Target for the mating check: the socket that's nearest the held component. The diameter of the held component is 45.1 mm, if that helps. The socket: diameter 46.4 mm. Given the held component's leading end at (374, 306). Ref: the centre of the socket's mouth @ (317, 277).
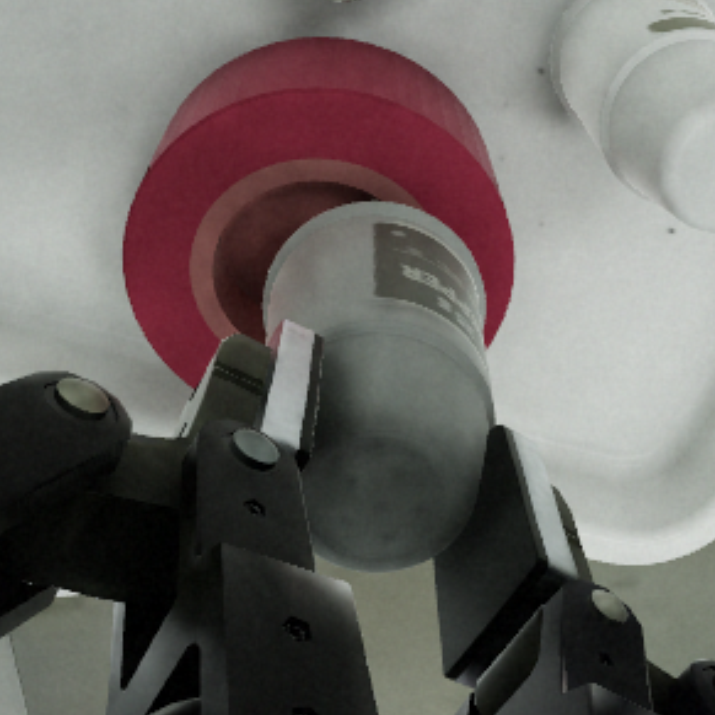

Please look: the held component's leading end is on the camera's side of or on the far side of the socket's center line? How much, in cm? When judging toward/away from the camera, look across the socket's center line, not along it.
camera's side, 0.3 cm
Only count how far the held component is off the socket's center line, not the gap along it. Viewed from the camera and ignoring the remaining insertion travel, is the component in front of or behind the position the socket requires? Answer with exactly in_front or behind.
in_front
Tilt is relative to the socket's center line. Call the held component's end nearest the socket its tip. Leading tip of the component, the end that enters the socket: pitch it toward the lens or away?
Toward the lens
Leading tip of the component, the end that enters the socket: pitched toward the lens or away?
Away
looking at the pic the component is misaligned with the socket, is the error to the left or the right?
to the right
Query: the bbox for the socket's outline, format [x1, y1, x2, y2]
[212, 180, 422, 363]
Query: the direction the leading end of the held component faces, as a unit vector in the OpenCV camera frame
[0.04, -0.38, 0.93]
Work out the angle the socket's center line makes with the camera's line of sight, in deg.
30.0°
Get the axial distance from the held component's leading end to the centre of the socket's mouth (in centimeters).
1.7 cm
